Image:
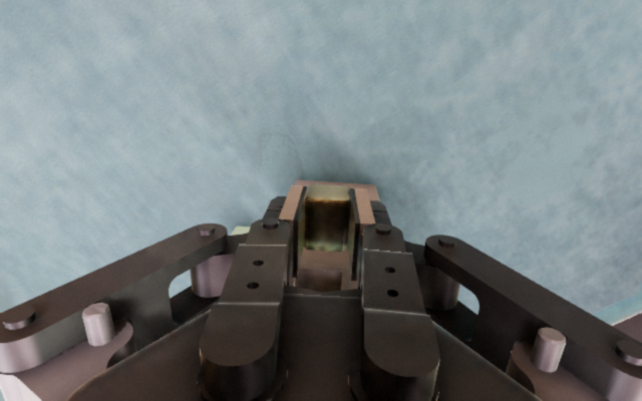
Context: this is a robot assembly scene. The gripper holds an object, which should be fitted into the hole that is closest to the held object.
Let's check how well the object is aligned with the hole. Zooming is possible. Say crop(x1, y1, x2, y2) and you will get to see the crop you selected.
crop(260, 180, 420, 340)
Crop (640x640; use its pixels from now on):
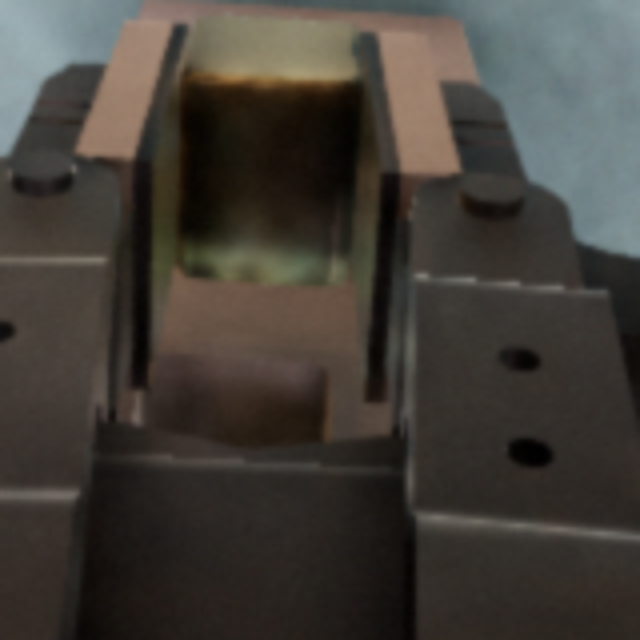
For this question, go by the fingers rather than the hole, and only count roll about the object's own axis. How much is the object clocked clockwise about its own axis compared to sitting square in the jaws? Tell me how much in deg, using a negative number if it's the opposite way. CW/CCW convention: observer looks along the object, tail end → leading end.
+0.7
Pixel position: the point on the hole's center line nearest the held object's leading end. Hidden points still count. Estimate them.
[242, 269]
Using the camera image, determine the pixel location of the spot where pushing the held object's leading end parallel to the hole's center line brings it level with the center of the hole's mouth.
[254, 382]
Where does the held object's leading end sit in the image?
[264, 244]
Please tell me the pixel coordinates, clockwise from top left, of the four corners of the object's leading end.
[188, 201], [346, 212], [348, 292], [173, 281]
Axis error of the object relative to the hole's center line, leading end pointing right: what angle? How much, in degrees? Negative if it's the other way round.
+0.8
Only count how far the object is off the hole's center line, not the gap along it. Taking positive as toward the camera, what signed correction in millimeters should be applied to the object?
+5.8 mm
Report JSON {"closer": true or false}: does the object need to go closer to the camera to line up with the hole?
{"closer": true}
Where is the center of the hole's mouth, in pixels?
[233, 410]
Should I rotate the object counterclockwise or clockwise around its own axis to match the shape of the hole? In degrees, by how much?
0.9° counterclockwise
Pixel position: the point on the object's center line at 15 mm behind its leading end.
[271, 116]
